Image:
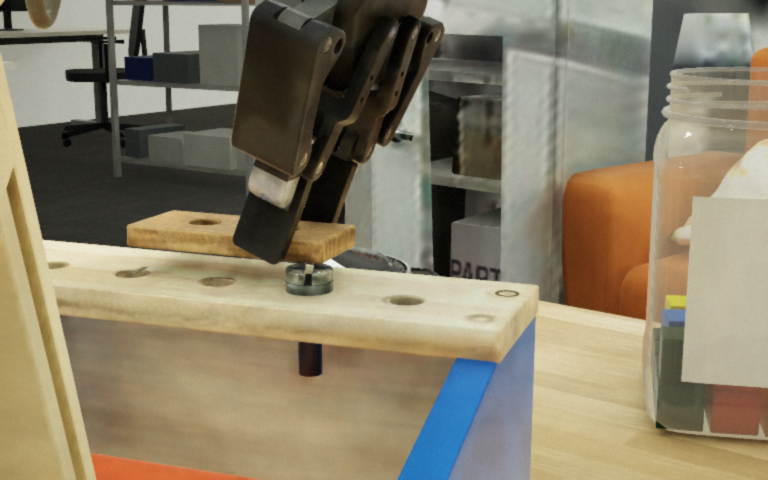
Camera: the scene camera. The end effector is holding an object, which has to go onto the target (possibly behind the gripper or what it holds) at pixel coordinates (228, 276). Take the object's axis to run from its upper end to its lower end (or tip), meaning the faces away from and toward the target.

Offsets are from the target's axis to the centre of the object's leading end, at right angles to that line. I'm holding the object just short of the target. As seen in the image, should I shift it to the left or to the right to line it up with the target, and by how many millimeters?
To the left, 6.0 mm
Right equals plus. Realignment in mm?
-6.0 mm
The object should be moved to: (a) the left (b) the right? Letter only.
a
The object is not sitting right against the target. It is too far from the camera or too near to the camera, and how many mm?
Too far from the camera, by 10.4 mm.
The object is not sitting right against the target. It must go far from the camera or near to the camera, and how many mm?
Near to the camera, by 10.4 mm.
